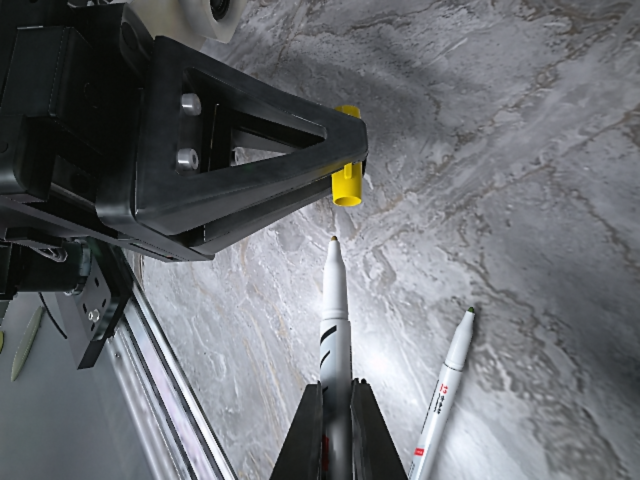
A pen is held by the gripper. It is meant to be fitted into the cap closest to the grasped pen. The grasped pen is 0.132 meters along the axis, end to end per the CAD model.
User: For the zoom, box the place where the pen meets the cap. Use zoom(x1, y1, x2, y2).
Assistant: zoom(280, 150, 430, 300)
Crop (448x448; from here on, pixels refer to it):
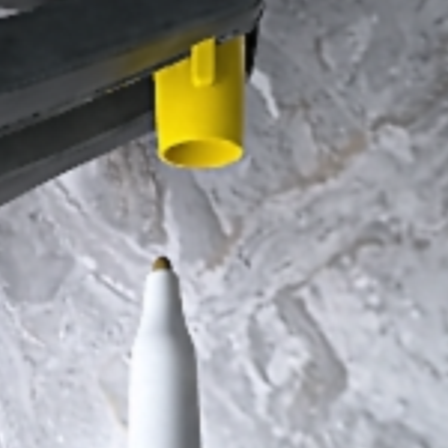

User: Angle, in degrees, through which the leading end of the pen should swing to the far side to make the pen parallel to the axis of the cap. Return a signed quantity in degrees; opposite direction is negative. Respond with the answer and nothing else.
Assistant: -13
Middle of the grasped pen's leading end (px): (162, 256)
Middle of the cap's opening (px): (201, 154)
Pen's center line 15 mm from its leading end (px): (163, 367)
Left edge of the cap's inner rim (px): (164, 155)
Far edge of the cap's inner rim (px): (201, 167)
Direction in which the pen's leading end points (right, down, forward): [0.01, -0.89, 0.46]
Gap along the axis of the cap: 13.7 mm
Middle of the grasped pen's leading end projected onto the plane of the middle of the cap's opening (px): (161, 154)
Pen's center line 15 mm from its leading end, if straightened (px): (163, 375)
